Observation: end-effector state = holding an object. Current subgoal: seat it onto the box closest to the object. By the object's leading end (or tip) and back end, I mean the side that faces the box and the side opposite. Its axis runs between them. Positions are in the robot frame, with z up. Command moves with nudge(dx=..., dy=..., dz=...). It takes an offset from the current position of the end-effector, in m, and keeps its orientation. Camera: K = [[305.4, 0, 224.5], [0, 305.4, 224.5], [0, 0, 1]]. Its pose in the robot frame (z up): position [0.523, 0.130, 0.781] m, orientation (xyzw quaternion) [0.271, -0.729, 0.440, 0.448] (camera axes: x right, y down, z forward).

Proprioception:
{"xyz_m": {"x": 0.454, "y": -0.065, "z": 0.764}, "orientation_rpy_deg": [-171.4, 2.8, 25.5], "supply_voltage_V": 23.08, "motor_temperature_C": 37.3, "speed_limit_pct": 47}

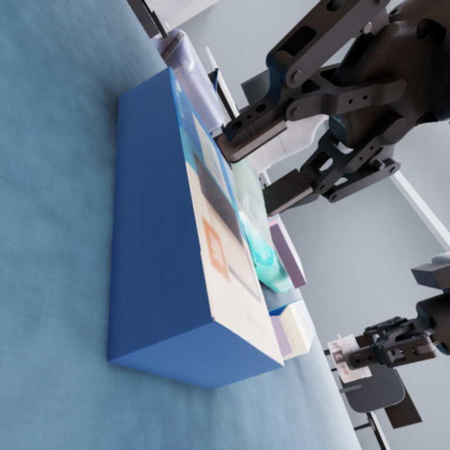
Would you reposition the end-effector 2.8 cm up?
nudge(dx=0.000, dy=0.000, dz=0.028)
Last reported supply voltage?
23.08 V
